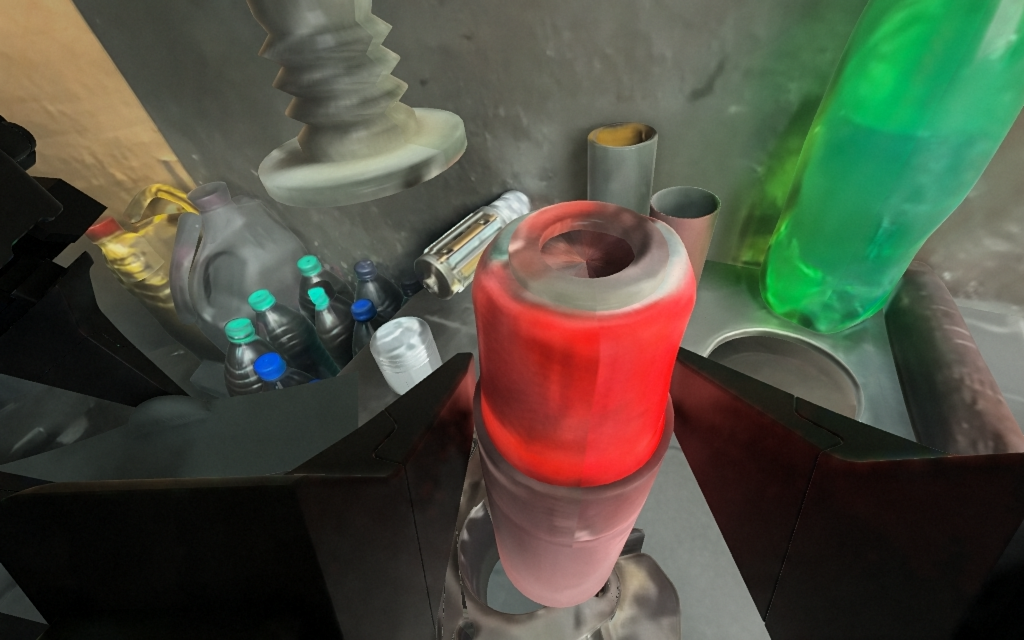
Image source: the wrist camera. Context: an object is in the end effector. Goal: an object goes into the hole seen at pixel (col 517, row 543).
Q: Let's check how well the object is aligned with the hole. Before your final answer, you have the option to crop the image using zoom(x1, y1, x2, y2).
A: zoom(360, 20, 980, 640)
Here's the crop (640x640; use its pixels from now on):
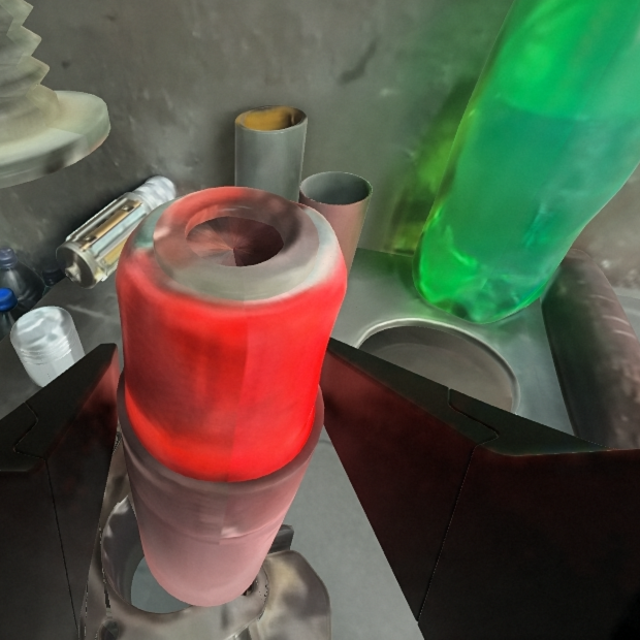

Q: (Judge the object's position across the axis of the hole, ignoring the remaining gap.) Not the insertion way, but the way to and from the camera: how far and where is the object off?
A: 3 mm too close to the camera

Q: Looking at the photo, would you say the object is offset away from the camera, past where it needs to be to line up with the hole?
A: No

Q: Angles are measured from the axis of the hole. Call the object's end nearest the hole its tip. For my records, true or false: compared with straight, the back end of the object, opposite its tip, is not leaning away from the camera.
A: True

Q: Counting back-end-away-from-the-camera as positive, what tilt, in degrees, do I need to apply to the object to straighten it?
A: 2 degrees

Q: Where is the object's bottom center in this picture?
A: (202, 535)

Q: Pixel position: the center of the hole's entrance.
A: (162, 540)

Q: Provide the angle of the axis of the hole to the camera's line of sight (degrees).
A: 19°

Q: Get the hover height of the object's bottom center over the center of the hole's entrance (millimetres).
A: 4 mm

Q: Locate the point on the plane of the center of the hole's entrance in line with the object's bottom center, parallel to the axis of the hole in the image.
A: (202, 539)
